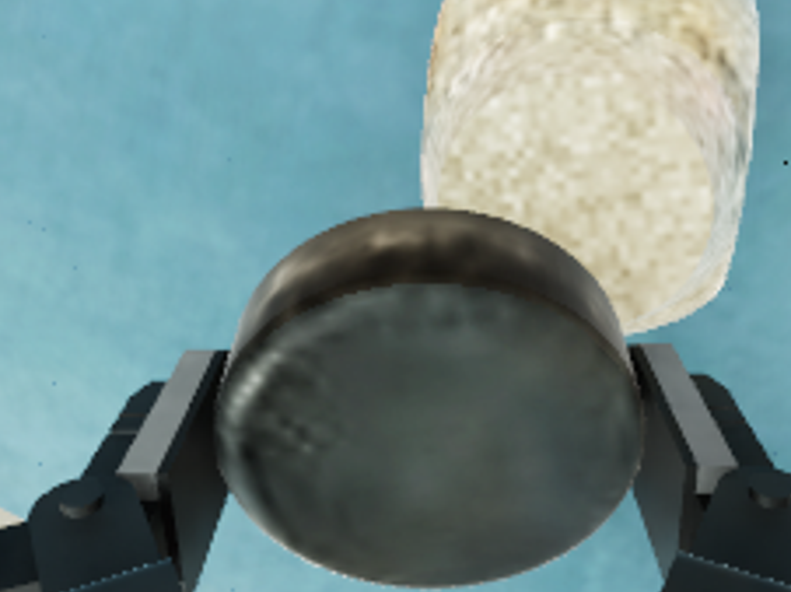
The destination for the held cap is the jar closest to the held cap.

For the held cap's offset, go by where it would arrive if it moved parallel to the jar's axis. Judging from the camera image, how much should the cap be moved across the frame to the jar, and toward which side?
15.4 mm toward the right

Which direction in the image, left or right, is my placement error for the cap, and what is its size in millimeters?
Left, 15.4 mm

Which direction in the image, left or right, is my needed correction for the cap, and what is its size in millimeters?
Right, 15.4 mm

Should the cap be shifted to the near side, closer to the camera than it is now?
Yes

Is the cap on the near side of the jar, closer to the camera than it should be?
No

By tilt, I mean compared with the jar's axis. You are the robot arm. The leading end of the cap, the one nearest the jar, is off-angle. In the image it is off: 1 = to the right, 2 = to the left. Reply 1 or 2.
2

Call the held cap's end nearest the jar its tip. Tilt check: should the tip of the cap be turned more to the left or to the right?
right

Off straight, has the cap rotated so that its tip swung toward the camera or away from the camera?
Toward the camera

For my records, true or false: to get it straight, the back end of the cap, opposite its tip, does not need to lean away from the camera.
True

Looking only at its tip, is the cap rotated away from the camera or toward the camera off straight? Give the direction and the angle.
Toward the camera, 6°
